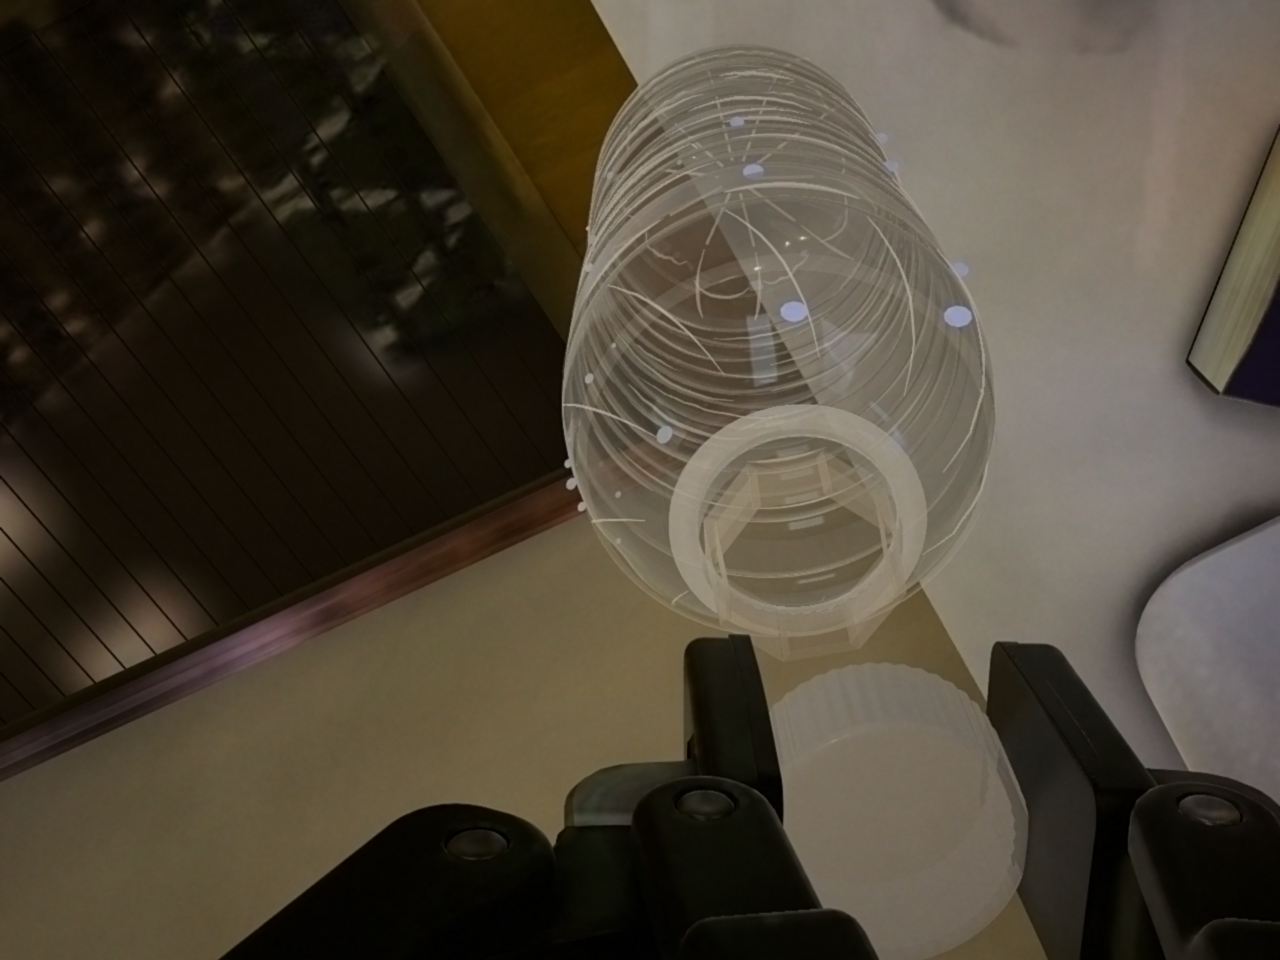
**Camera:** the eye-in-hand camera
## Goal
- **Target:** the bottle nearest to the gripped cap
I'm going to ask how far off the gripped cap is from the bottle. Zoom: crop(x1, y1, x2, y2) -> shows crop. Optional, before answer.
crop(540, 370, 1130, 960)
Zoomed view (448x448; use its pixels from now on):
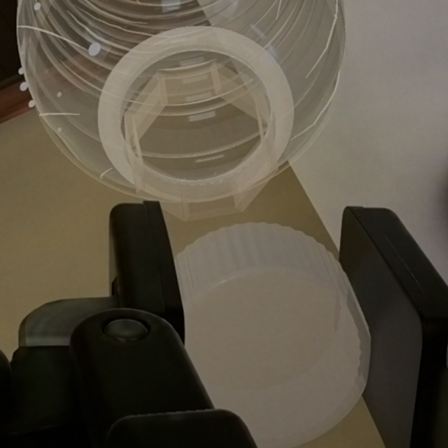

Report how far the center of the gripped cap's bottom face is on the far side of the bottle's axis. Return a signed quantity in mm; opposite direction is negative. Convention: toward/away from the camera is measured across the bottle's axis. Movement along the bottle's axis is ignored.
16.2

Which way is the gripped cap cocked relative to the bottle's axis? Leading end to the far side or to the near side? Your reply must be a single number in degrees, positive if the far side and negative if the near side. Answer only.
7

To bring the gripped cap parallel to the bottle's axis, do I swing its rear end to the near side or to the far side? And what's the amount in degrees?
7° to the far side

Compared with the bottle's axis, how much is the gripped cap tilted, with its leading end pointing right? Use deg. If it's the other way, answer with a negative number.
-2

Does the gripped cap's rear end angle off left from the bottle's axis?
No

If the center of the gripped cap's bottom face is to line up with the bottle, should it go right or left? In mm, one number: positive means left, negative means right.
2.9

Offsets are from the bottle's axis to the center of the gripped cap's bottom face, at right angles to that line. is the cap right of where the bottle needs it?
yes
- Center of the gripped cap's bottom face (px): x=251, y=313
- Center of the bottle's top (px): x=202, y=156
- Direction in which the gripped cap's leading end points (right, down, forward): [0.00, -0.31, 0.95]
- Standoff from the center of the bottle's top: 18.9 mm
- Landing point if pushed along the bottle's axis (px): x=236, y=240
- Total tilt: 8°
